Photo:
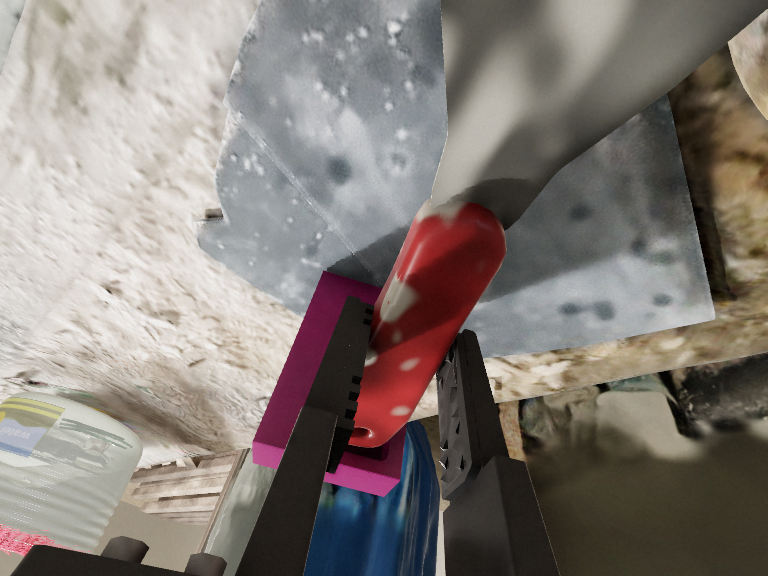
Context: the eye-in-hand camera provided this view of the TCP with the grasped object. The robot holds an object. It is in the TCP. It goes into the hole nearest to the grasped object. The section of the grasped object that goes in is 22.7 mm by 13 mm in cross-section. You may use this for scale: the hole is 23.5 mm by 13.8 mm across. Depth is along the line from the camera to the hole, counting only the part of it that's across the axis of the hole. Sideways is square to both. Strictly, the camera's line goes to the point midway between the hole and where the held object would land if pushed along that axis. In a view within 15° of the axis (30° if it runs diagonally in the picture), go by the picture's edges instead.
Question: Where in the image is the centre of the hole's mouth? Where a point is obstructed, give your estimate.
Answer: (360, 436)
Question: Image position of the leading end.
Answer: (355, 430)
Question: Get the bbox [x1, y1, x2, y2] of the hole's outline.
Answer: [325, 411, 392, 462]
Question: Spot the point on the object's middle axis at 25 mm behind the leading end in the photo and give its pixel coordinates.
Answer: (372, 398)
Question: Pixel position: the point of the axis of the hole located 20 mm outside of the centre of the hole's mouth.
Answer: (372, 414)
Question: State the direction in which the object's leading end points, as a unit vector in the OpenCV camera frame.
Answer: [-0.28, 0.69, 0.67]
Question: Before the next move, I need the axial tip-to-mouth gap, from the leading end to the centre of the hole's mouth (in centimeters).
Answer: 0.23
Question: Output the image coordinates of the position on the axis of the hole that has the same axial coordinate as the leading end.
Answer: (361, 433)
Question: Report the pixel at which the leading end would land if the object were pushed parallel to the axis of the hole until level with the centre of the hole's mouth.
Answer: (354, 432)
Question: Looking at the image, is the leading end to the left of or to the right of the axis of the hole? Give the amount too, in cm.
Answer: 0.26 cm left
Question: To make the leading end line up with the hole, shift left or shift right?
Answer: Right
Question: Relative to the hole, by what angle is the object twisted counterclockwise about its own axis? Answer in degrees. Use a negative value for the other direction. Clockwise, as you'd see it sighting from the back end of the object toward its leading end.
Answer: 3
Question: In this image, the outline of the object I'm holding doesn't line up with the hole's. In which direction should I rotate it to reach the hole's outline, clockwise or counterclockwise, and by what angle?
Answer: Clockwise, 3°.
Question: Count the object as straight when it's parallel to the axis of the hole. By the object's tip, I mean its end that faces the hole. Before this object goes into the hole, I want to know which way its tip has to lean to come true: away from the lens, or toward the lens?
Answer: Away from the lens
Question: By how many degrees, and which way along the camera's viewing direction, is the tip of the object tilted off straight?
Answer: 3° toward the camera
